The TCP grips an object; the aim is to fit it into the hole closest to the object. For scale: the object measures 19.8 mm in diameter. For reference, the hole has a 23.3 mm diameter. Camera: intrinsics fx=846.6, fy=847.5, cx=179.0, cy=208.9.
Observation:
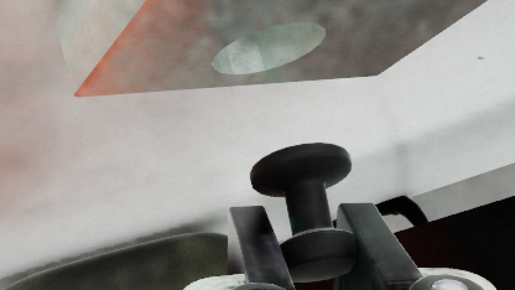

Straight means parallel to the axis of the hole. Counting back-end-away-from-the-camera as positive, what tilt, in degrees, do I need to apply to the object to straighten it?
11 degrees

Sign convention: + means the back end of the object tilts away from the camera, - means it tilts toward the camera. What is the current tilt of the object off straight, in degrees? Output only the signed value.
-11

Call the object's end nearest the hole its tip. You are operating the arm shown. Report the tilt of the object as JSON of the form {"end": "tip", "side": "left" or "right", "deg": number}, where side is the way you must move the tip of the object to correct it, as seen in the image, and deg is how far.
{"end": "tip", "side": "left", "deg": 4}

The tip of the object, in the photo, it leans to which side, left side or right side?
right

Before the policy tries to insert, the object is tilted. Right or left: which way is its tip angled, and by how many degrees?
Right, 4 degrees
